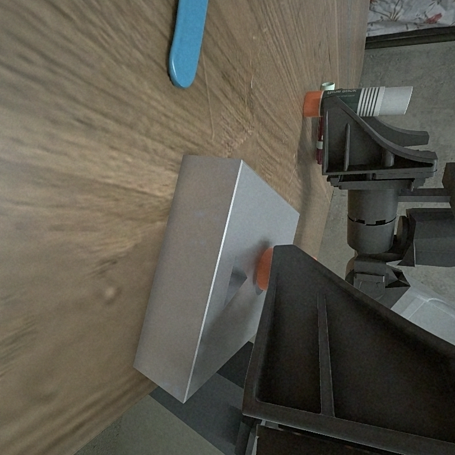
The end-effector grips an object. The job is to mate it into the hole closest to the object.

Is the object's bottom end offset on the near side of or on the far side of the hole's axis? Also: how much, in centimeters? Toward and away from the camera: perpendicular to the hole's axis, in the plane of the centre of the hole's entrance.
Hard to tell from this view: somewhere between 1.8 cm to the near side and 0.7 cm to the near side. I'd look again from closer, or from another side.

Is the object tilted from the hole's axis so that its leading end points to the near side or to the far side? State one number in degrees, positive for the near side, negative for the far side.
-7.7
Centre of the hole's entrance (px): (264, 273)
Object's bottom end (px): (267, 268)
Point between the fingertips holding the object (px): (289, 258)
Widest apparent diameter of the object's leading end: 44 px
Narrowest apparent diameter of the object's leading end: 17 px
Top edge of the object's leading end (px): (273, 247)
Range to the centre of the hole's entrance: 15.8 cm
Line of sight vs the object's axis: 67.5°
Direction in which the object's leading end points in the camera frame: [-0.81, -0.17, 0.57]
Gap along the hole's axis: 0.5 cm
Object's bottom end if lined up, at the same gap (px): (271, 275)
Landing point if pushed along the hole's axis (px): (260, 266)
